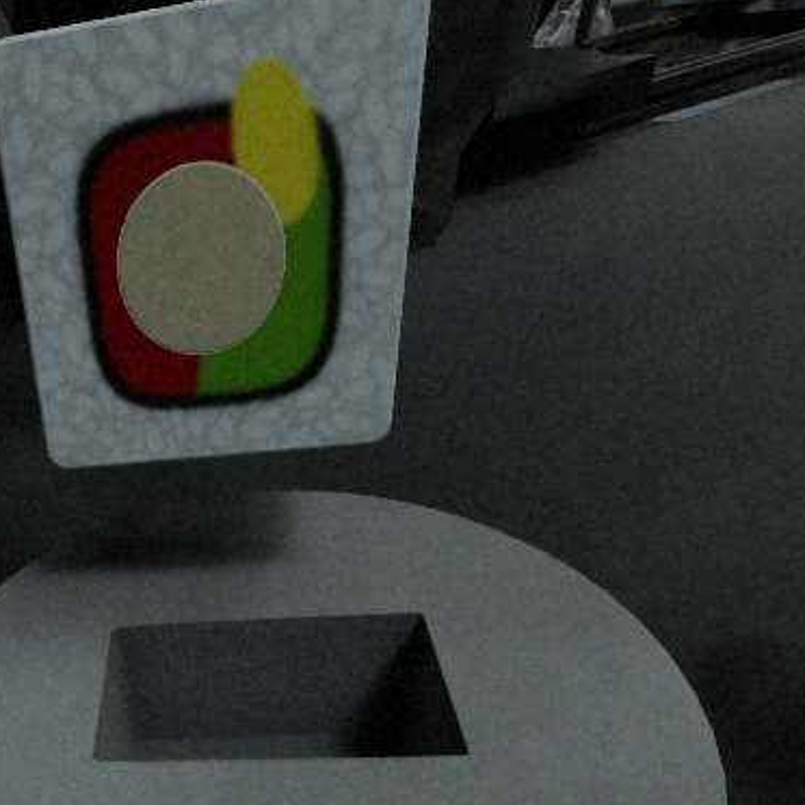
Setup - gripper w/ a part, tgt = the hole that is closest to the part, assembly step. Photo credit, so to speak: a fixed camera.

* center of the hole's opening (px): (267, 682)
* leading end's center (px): (214, 434)
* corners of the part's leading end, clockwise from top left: (80, 426), (357, 400), (388, 444), (50, 472)
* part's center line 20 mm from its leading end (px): (205, 242)
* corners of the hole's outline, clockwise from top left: (112, 625), (422, 611), (469, 755), (91, 762)
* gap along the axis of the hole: 18.9 mm
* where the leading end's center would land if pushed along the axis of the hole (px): (220, 563)
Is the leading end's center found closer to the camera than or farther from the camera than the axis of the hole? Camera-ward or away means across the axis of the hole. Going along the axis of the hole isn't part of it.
farther
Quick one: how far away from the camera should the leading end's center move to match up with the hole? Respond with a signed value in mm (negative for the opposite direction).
-23.7
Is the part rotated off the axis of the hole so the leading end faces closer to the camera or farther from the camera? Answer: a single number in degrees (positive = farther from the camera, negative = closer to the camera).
-11
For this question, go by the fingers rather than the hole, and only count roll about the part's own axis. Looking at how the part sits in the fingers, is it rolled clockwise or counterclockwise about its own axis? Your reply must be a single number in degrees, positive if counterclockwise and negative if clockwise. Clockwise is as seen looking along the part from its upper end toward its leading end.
1
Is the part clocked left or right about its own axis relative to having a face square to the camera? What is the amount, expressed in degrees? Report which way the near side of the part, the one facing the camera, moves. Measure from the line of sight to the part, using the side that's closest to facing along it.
1 degree left
